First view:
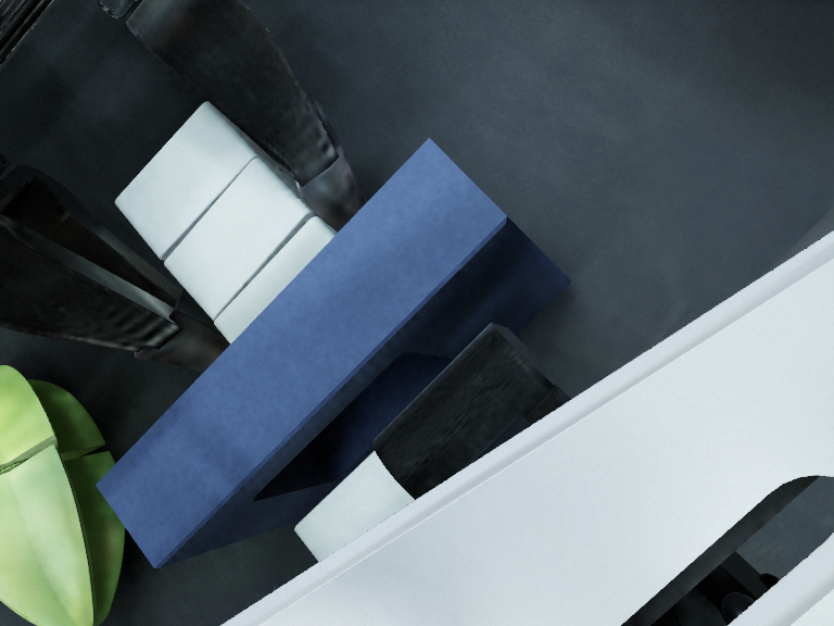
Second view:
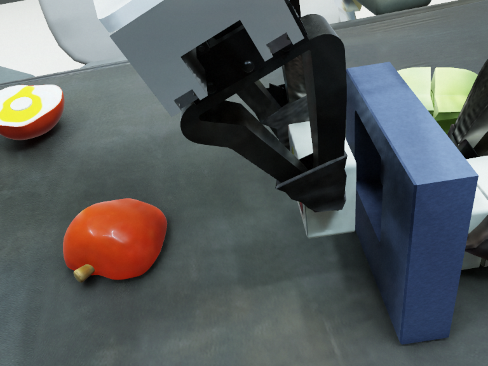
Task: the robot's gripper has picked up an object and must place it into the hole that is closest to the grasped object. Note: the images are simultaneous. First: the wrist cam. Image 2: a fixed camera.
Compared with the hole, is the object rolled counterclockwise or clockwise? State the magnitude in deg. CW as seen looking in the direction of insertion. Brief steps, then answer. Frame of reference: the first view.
Across its leading end, its midline runs from x=330, y=516 to x=454, y=398
Matched to the hole, that would run from x=330, y=517 to x=454, y=398
So it's rolled about 1° counterclockwise
Final answer: Counterclockwise, 1 degree
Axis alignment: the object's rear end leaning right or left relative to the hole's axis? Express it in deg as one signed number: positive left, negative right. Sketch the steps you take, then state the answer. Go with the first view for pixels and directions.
Leading end at x=391, y=458
10 mm back along its center line: x=422, y=496
If it were straight, that would be at x=422, y=496
The difference has a component of 0.5 px left
At about 4.94 px/mm, that's 0.5 / 4.94 = 0.1 mm
Its rear end leans asin(0.1 / 10) = 1° that way, so its leading end points right
Final answer: +1
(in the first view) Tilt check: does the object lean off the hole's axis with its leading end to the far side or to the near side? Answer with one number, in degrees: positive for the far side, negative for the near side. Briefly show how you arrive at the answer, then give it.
Leading end at x=391, y=458
10 mm back along its center line: x=422, y=496
If it were straight, that would be at x=422, y=496
The difference has a component of 0.1 px to the near side
At about 0.55 px/mm, that's 0.1 / 0.55 = 0.2 mm
Its rear end leans asin(0.2 / 10) = 1° that way, so its leading end points to the far side
Final answer: +1
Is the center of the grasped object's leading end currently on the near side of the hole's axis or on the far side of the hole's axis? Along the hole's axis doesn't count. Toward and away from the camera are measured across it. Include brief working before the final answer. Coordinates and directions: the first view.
The first view: leading end at x=391, y=458, hole at x=365, y=424
The second view: leading end at x=345, y=173, hole at x=367, y=175
Let g be the gap along the axis, d the offset away from the first view's camera, and s the offset to the right in the first view
s ≈ -0.5 mm
In the first view it looks 9.0 mm out along the axis: 0.98 g + 0.22 d = 9.0
In the second view it looks -2.1 mm across the axis (down is positive): 0.57 d + 0.82 s = -2.1
Solving: g = 9.8 mm, d = -3.0 mm
Final answer: Near side
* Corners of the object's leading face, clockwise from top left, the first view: x=289, y=530, x=425, y=399, x=477, y=398, x=364, y=505
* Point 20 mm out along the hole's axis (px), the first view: x=425, y=496
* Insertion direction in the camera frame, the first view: [-0.65, -0.71, 0.27]
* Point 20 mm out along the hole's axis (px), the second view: x=322, y=181
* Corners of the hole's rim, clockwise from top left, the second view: x=354, y=108, x=384, y=161, x=380, y=244, x=354, y=185
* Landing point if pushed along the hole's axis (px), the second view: x=367, y=170
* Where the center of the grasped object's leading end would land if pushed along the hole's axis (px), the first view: x=361, y=423
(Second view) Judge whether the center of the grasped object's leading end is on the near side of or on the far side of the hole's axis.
Near side
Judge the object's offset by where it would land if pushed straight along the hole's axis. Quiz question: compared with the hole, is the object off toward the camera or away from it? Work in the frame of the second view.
Toward it
